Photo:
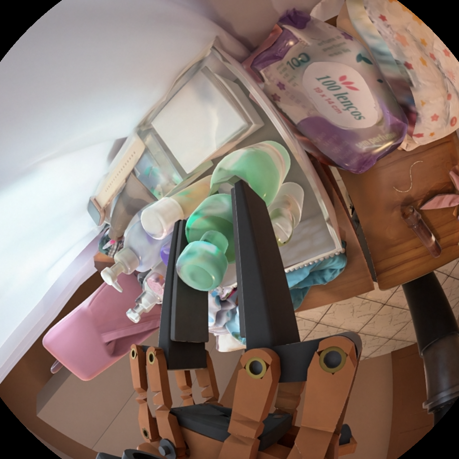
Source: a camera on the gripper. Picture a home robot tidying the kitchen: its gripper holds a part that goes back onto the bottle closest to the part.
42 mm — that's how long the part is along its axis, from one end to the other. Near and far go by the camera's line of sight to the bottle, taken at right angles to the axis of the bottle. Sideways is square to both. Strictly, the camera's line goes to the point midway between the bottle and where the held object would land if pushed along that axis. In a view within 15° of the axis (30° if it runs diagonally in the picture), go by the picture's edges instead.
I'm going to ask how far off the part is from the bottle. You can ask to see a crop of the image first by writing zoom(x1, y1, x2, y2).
zoom(130, 160, 300, 330)
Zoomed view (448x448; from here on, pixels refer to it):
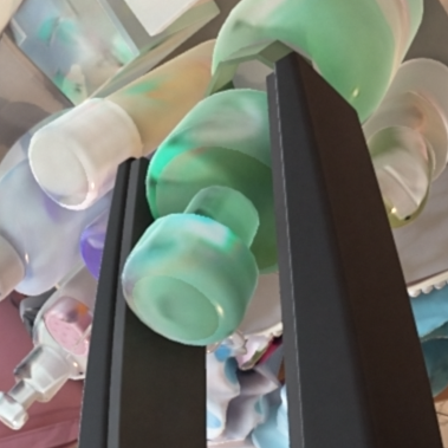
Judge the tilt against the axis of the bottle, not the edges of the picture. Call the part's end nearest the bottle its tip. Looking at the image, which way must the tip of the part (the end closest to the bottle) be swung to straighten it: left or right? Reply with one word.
right
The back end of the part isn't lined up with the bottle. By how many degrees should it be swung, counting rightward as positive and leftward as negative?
-7°
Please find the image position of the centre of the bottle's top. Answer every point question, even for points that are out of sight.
(253, 106)
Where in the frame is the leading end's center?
(252, 163)
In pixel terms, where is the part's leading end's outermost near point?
(305, 111)
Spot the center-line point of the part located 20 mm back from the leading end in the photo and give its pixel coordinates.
(222, 220)
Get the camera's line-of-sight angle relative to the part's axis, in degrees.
35
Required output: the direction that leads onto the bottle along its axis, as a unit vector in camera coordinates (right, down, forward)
[0.38, -0.48, 0.79]
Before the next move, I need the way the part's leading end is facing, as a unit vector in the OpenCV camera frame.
[0.26, -0.54, 0.80]
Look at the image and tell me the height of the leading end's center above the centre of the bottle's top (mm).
25
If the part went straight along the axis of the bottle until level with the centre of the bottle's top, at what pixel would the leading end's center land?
(292, 117)
